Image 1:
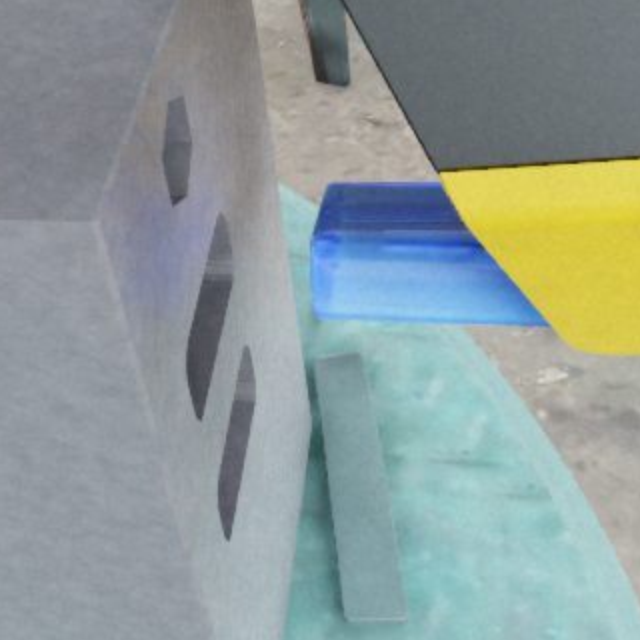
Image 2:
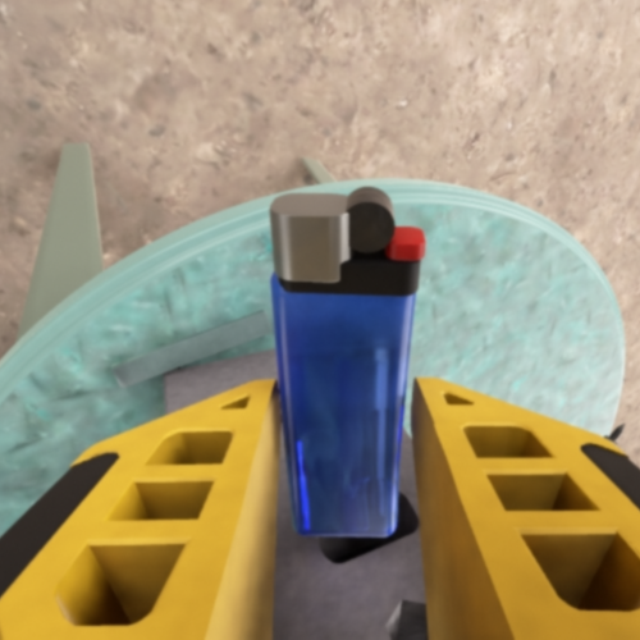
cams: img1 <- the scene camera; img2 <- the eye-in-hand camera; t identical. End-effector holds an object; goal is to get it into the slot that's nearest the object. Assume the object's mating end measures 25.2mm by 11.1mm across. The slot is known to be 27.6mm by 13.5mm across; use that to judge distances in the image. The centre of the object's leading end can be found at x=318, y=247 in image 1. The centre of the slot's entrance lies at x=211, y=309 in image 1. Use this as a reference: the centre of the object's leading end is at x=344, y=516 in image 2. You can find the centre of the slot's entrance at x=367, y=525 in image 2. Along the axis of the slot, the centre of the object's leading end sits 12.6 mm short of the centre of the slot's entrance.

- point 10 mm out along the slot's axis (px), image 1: x=292, y=314
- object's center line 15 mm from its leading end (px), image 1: x=448, y=247
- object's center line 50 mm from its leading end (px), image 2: x=346, y=351
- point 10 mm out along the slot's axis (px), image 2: x=369, y=500
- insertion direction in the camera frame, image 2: [-0.01, 0.89, 0.45]
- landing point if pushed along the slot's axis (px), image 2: x=343, y=548
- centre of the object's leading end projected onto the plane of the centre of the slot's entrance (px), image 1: x=218, y=244
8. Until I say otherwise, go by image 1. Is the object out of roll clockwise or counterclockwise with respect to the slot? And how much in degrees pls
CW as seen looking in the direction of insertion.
clockwise, 25°
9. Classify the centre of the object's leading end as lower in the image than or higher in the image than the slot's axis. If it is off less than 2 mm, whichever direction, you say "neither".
higher
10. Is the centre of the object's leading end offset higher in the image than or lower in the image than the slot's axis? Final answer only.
higher
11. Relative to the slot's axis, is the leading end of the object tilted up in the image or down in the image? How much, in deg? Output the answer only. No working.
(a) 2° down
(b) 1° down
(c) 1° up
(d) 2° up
a
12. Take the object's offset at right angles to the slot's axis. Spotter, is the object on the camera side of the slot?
No
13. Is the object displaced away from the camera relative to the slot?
Yes
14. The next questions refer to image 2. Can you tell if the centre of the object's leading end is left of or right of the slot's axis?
left
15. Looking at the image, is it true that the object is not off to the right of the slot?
Yes
